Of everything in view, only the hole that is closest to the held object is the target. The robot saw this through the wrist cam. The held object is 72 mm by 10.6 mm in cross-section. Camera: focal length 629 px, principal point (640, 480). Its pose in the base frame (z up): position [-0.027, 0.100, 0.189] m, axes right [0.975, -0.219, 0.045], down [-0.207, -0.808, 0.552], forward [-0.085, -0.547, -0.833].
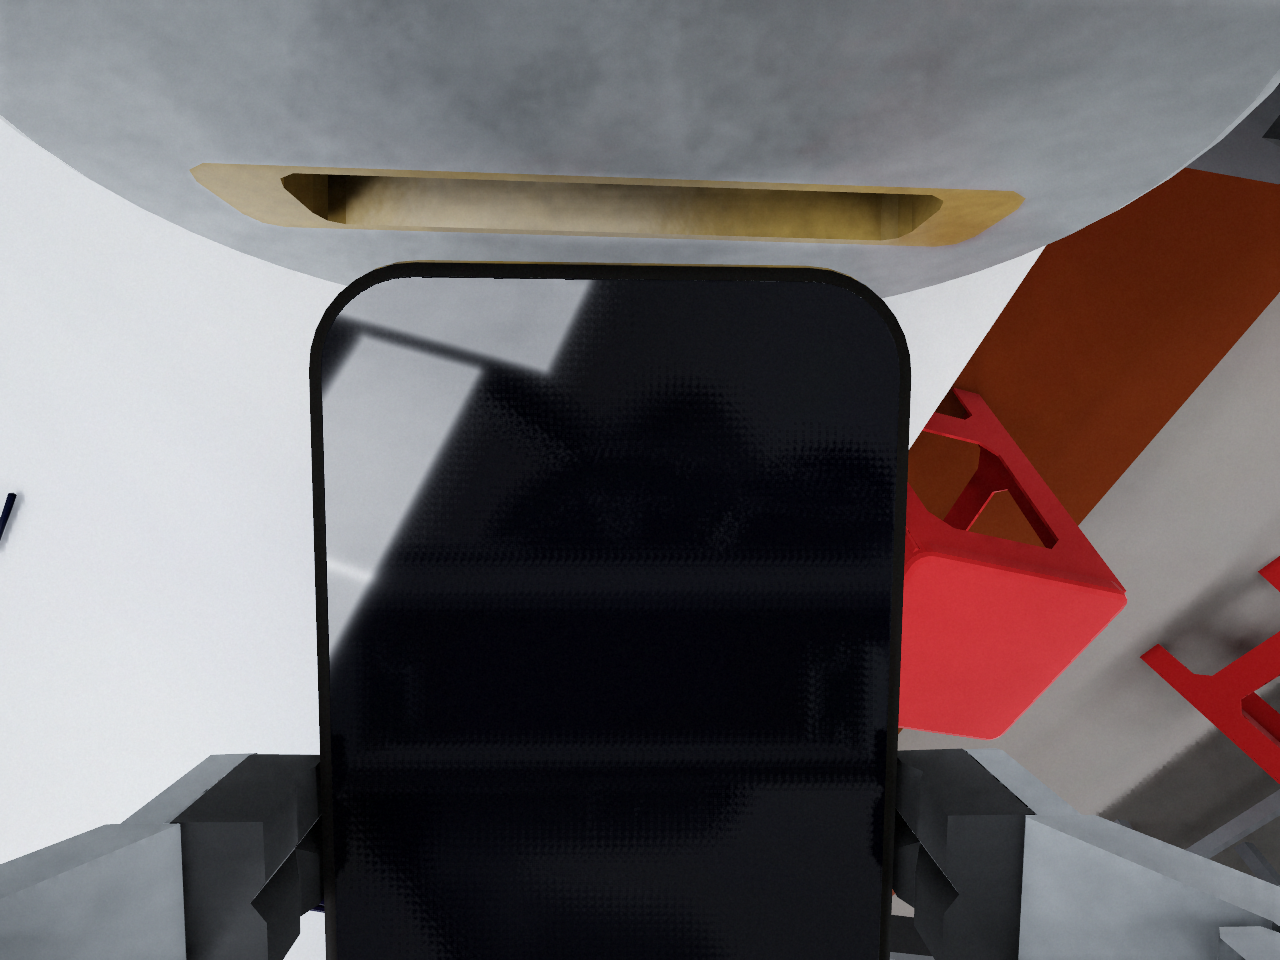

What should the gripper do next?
Swing the held object's back end 3 degrees towards the camera, pivoting on its leading end. Shift the held object 1.5 mm towards the camera. Then push it straight in.
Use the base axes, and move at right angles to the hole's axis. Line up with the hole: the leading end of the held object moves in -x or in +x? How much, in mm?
+x, 0.6 mm
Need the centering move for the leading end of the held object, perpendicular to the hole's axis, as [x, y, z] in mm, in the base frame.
[0.6, 0.7, 1.3]
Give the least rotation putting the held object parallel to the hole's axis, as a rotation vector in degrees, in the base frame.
[-3, 1, 0]
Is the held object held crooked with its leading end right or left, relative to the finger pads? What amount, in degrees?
0 degrees
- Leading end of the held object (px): (615, 268)
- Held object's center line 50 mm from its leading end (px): (613, 667)
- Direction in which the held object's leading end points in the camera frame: [0.01, -1.00, -0.07]
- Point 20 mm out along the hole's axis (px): (617, 377)
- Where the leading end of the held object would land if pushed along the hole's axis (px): (615, 215)
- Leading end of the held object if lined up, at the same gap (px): (618, 264)
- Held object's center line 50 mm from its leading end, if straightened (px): (610, 674)
